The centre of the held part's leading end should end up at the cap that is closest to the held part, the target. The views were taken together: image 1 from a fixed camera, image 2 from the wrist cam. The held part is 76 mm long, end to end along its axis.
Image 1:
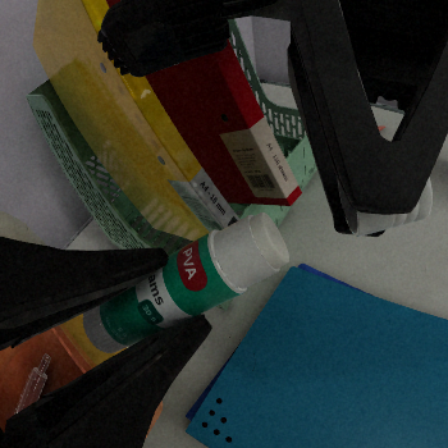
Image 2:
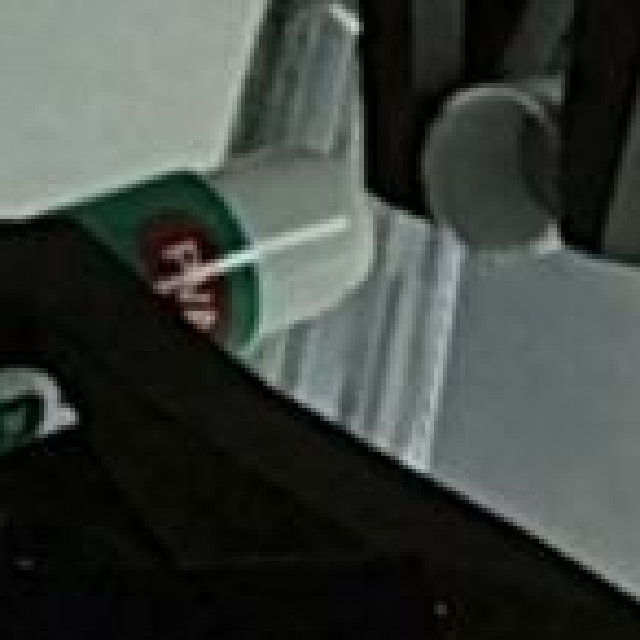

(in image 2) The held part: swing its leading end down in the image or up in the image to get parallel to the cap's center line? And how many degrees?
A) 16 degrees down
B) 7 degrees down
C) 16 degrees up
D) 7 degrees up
B
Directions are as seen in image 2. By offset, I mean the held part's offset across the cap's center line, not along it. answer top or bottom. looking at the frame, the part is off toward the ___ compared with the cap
bottom
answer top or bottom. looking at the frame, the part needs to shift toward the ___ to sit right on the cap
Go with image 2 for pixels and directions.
top
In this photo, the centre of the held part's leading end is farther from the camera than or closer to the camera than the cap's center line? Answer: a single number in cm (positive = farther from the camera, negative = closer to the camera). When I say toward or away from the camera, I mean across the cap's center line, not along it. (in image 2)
0.78
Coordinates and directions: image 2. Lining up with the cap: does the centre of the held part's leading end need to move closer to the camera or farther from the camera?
closer
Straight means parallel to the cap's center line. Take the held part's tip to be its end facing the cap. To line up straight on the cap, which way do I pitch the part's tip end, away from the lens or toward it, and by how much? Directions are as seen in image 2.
Away from the lens, 14°
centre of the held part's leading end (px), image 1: (277, 236)
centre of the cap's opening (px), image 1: (347, 200)
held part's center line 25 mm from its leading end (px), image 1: (203, 274)
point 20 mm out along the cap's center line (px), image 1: (271, 218)
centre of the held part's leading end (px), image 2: (326, 218)
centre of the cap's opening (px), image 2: (494, 174)
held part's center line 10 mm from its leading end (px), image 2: (249, 246)
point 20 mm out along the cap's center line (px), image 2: (384, 198)
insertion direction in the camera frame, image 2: [0.72, -0.06, 0.70]
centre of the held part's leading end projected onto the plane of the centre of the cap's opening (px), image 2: (439, 192)
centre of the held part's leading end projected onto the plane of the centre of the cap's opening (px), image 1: (347, 219)
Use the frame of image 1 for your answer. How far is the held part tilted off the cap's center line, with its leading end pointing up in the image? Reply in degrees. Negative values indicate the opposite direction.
14
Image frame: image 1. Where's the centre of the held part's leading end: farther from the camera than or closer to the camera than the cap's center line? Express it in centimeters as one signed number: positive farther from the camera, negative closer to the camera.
0.59
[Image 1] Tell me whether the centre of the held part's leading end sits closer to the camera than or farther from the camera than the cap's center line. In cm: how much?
0.59 cm farther
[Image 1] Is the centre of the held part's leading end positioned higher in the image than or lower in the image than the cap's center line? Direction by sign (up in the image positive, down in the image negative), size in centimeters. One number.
-0.50
